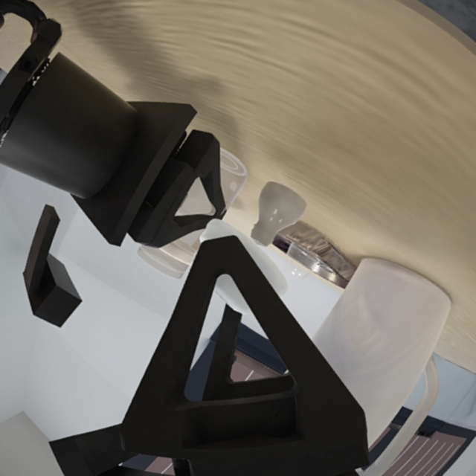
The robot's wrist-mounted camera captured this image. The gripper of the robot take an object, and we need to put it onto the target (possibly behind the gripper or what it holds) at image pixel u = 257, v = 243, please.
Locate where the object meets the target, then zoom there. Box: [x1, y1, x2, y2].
[150, 170, 320, 340]
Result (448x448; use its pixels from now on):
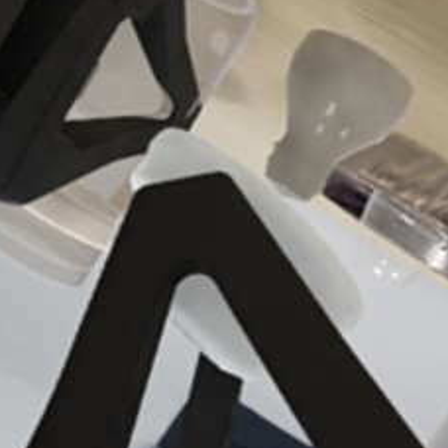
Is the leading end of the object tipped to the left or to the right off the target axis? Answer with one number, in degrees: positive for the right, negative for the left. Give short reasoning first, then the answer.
Leading end at (260, 229)
20 mm back along its center line: (186, 306)
If it were straight, that would be at (204, 318)
The difference has a component of 21.0 px to the left
At about 5.4 px/mm, that's 21.0 / 5.4 = 3.9 mm
Its tail end leans asin(3.9 / 20) = 11° that way, so its leading end points to the right
=> 11
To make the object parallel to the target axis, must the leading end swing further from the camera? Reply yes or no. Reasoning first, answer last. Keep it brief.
If it were straight, the object would be seen about 90° from end-on
It's seen about 76° from end-on
Its tail end leans 90 - 76 = 14° nearer to the camera, so its leading end points further from the camera
=> no
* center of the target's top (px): (283, 192)
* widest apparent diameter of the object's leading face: 276 px
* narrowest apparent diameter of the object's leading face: 68 px
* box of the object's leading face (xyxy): [161, 125, 367, 320]
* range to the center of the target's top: 11.9 cm
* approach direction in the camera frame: [0.53, -0.85, 0.05]
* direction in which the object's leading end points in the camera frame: [0.68, -0.69, 0.26]
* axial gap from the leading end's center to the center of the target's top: 8.3 mm
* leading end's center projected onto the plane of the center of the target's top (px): (283, 191)
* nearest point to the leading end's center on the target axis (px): (260, 229)
